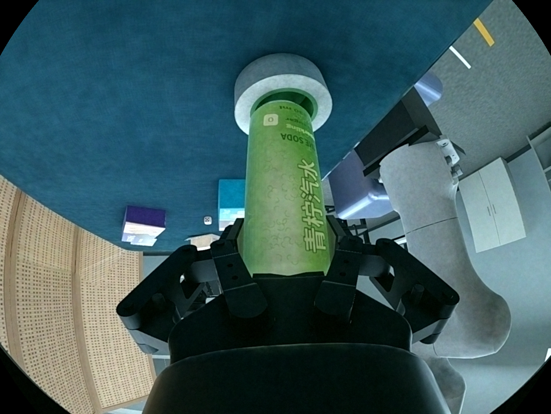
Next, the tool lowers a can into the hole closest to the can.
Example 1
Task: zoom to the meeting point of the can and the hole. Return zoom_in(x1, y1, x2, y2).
zoom_in(100, 10, 420, 330)
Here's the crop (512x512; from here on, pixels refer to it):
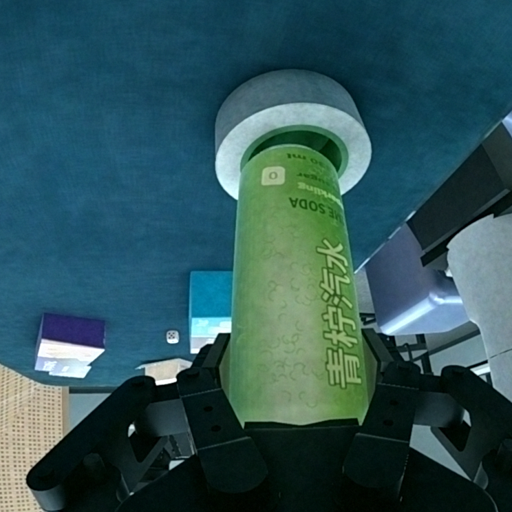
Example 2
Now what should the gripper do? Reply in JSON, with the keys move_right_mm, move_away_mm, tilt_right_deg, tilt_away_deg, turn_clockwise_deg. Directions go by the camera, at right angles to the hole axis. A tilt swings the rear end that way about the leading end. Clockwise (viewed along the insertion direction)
{"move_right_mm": 5.1, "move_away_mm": 2.9, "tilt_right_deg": 5, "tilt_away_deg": 6, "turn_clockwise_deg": 0}
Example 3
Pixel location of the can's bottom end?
(288, 176)
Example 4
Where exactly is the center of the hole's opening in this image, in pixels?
(294, 165)
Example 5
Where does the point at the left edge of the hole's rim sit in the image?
(248, 174)
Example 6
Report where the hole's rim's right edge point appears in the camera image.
(341, 158)
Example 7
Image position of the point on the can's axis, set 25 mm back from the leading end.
(289, 207)
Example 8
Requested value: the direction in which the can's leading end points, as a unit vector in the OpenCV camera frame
[-0.02, -0.91, 0.41]
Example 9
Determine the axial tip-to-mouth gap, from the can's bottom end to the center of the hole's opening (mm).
10
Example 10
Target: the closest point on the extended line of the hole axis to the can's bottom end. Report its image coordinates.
(297, 177)
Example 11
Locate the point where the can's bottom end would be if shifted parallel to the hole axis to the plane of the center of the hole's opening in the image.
(286, 164)
